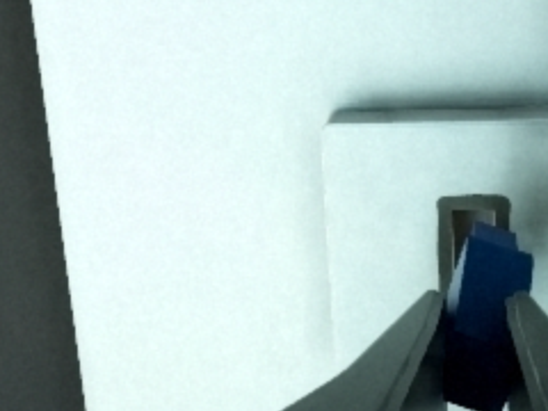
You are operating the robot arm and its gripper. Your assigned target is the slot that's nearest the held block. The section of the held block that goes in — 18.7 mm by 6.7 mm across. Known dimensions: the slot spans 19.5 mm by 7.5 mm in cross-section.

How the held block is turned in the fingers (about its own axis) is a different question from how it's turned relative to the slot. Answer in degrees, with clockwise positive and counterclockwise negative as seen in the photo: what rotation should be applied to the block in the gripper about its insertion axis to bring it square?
-18.7°
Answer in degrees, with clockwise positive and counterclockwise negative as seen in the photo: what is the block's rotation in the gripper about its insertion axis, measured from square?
+18.7°
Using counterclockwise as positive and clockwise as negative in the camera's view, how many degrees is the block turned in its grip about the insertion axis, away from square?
-18.7°
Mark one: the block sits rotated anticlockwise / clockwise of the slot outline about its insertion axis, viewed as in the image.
clockwise
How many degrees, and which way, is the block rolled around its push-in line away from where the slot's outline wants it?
18.7° clockwise.
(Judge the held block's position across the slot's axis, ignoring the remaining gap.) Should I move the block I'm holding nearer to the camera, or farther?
I should move it farther.
